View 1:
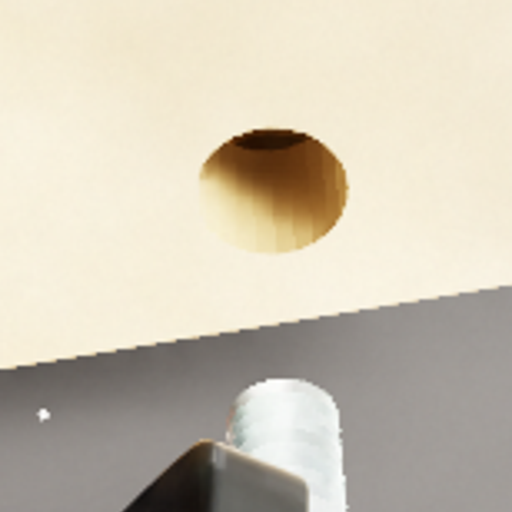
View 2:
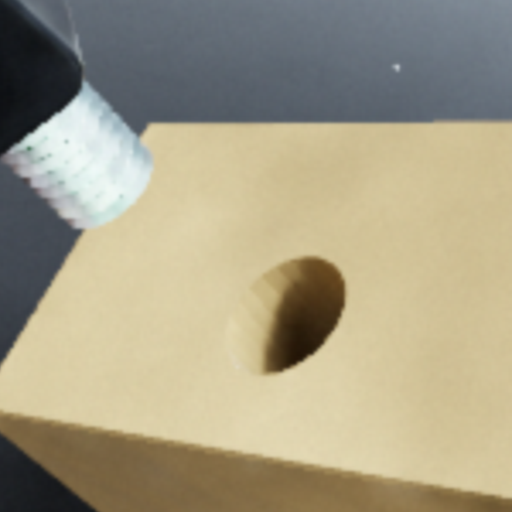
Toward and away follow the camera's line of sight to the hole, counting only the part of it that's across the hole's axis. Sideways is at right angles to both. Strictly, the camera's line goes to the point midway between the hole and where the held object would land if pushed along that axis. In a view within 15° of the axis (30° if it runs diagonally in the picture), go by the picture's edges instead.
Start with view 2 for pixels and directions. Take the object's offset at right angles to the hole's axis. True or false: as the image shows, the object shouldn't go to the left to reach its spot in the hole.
True

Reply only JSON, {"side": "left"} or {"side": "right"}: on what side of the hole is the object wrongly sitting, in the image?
{"side": "left"}

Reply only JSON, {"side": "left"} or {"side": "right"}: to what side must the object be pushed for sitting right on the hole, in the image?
{"side": "right"}

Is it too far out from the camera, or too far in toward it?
Too far in toward the camera, 1.2 mm.
